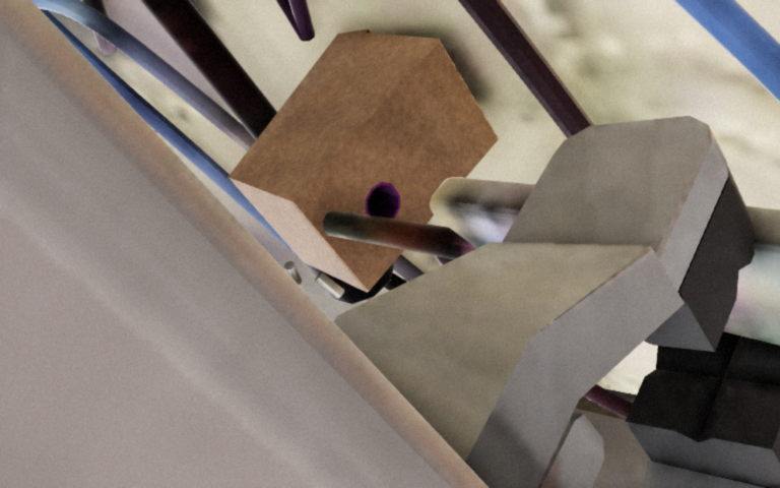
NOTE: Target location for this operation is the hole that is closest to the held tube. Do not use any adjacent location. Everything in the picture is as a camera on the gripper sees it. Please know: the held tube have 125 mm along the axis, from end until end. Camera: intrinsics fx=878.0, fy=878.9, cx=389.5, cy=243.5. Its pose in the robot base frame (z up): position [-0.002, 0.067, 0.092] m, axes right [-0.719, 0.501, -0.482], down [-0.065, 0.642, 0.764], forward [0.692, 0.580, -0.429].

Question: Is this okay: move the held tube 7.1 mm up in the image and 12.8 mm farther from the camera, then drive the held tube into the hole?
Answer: Not yet. Tilt the held tube's back end 6° down in the image, pivoting on its leading end. Then make that move, and slide it straight in.

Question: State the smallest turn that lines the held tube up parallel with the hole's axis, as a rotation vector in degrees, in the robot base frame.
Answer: [-1, 4, -4]

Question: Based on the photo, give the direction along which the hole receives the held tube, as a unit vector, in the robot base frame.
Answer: [0.98, 0.00, -0.22]

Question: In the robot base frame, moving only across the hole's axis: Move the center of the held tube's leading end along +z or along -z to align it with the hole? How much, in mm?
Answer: -z, 11.8 mm

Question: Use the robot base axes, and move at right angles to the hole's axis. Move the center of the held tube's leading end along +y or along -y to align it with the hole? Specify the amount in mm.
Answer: +y, 8.3 mm

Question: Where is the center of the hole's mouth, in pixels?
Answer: (383, 203)

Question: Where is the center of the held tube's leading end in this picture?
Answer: (333, 223)

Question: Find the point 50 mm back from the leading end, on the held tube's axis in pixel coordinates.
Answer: (515, 259)

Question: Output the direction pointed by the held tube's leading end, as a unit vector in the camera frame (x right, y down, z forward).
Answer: [-0.60, -0.13, 0.79]

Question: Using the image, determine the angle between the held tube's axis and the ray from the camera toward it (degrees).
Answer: 34°

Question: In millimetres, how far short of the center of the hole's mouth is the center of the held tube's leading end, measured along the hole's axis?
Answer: 3.4 mm

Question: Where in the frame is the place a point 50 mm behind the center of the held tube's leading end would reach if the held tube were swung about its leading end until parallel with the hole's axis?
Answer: (512, 293)

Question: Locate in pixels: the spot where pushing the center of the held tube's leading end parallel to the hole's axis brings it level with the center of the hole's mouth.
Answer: (323, 219)
